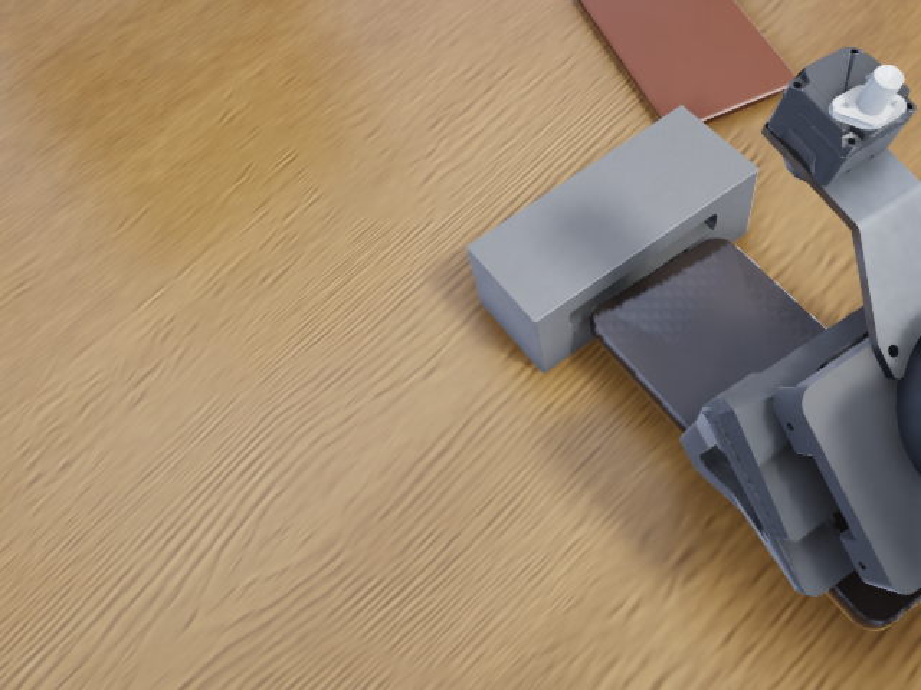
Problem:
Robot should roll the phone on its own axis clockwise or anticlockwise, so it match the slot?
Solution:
anticlockwise

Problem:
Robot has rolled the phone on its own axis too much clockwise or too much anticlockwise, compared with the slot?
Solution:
clockwise

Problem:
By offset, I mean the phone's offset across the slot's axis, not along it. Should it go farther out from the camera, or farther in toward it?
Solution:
Farther in toward the camera, 5 mm.

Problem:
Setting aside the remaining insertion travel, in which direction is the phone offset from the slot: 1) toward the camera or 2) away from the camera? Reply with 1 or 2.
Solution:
2

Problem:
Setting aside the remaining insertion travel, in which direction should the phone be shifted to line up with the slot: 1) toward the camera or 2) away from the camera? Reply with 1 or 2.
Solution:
1
